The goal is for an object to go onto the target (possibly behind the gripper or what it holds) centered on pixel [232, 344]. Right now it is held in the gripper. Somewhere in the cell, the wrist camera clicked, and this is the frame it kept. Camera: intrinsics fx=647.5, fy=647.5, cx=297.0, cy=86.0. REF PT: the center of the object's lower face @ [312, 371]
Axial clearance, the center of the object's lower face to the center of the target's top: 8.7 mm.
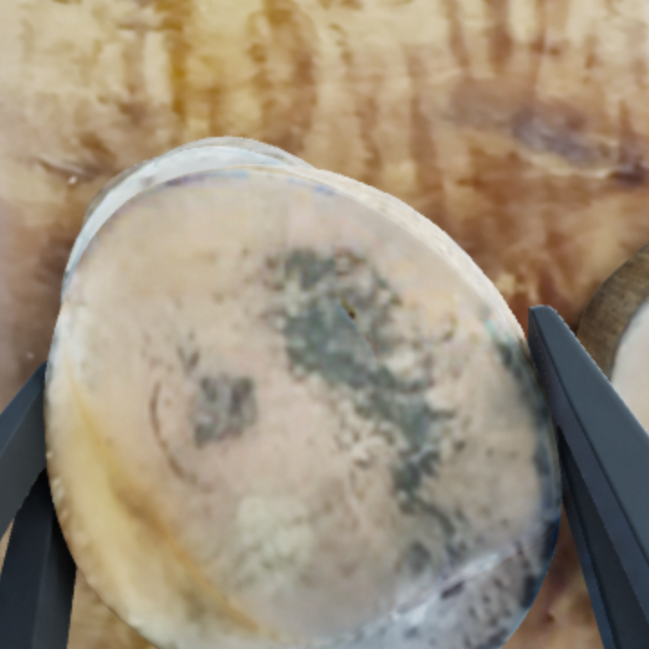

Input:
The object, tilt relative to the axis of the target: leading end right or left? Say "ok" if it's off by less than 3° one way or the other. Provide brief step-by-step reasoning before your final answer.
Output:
Leading end at [312, 371]
10 mm back along its center line: [305, 390]
If it were straight, that would be at [310, 393]
The difference has a component of 5.7 px left
At about 6.28 px/mm, that's 5.7 / 6.28 = 0.9 mm
Its tail end leans asin(0.9 / 10) = 5° that way, so its leading end points right
=> Right

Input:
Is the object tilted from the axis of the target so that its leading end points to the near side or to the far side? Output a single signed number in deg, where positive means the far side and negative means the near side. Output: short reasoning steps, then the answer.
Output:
Leading end at [312, 371]
10 mm back along its center line: [305, 390]
If it were straight, that would be at [310, 393]
The difference has a component of 0.9 px to the near side
At about 6.39 px/mm, that's 0.9 / 6.39 = 0.1 mm
Its tail end leans asin(0.1 / 10) = 1° that way, so its leading end points to the far side
=> 1
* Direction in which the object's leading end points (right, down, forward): [0.14, 0.13, 0.98]
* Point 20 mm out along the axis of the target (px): [212, 383]
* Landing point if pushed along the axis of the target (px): [314, 355]
